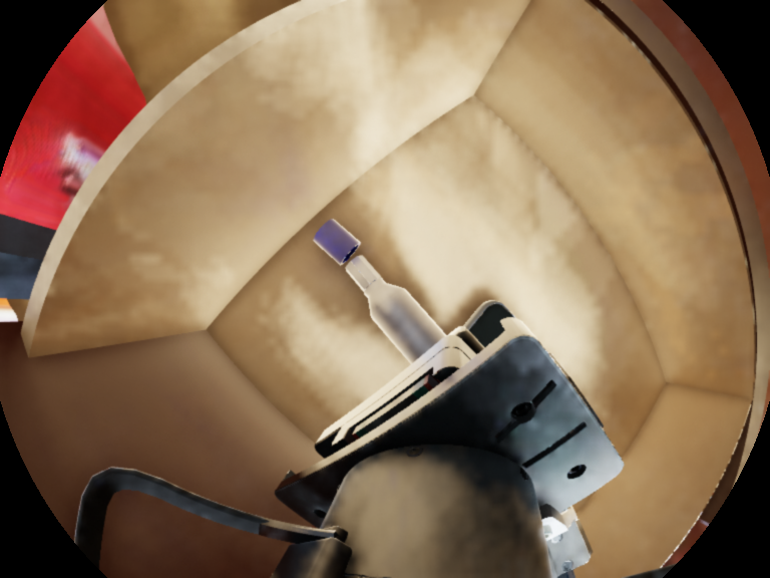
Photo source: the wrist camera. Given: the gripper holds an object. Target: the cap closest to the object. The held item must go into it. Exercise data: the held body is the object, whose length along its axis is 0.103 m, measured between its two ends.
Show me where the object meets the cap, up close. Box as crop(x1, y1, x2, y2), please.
crop(340, 210, 450, 320)
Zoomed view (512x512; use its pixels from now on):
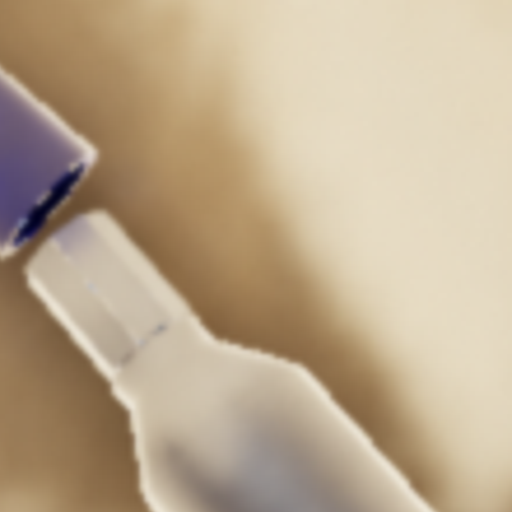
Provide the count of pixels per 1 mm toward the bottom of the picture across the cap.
7.8
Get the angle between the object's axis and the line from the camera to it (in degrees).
69.1
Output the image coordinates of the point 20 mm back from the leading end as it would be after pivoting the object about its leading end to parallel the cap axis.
(180, 348)
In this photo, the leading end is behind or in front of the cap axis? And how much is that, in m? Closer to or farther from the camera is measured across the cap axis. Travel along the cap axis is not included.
Can't tell exactly from this view: somewhere between 0.003 m behind and 0.021 m behind. A closer look or another angle would help.
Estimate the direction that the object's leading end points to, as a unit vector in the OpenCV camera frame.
[-0.64, -0.73, 0.22]
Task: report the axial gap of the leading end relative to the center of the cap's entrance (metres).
0.005
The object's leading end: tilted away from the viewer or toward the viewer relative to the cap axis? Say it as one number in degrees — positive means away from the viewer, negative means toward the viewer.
15.0
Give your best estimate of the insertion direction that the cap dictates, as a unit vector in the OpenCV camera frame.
[-0.75, -0.66, -0.04]
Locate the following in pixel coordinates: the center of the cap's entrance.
(49, 204)
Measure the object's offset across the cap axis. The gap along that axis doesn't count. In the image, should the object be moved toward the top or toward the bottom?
Top
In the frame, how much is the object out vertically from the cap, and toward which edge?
3 mm, toward the bottom edge
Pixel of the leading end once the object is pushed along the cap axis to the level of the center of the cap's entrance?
(39, 223)
